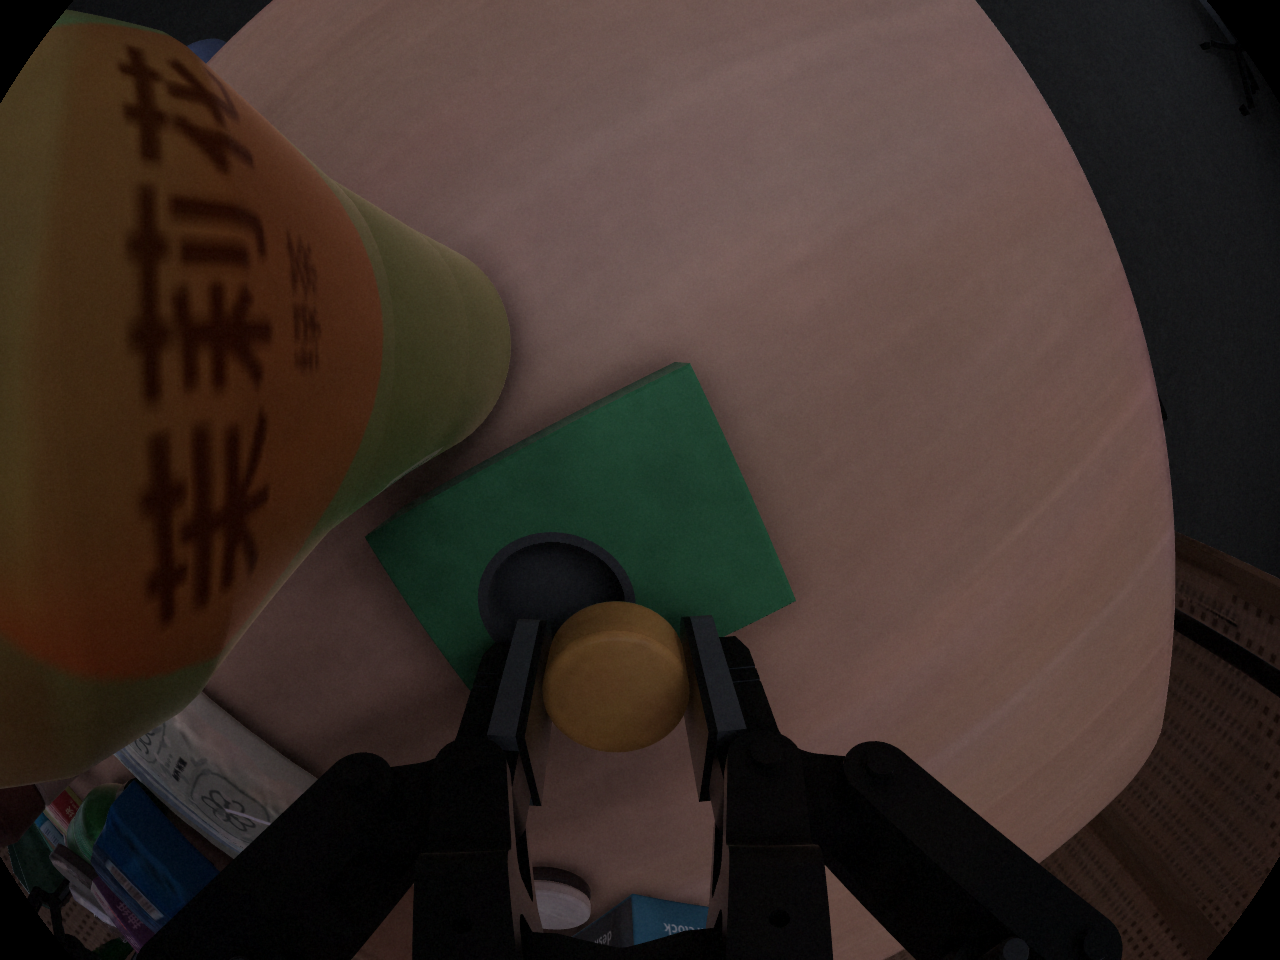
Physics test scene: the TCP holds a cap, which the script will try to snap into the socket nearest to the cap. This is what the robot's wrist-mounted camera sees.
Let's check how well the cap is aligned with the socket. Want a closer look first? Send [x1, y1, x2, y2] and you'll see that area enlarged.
[390, 290, 860, 760]
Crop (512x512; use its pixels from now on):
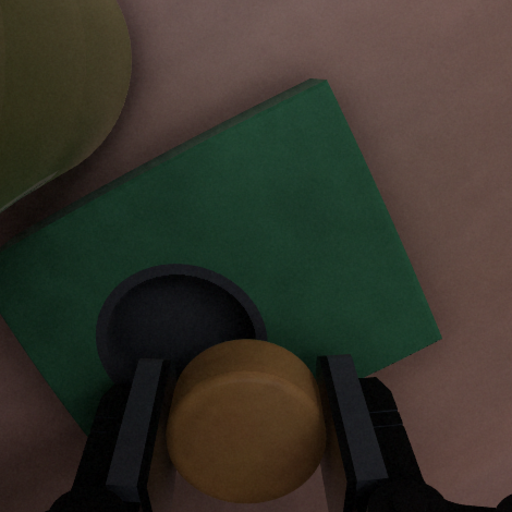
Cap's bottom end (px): (246, 403)
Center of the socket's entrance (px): (180, 345)
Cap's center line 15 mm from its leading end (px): (246, 441)
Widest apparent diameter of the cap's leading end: 146 px
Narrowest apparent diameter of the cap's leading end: 125 px
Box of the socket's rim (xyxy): [106, 274, 256, 408]
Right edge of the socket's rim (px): (256, 352)
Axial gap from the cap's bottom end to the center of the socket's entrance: 16.3 mm
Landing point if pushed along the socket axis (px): (246, 365)
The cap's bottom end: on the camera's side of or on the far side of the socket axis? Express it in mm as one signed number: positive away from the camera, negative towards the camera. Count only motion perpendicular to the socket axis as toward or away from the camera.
3.7
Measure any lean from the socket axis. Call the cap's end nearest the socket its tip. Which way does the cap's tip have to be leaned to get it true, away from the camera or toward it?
Toward
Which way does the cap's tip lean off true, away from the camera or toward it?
Away
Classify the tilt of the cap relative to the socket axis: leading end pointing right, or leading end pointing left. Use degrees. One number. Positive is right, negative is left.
1
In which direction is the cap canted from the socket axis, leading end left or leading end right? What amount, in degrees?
Right, 1 degree
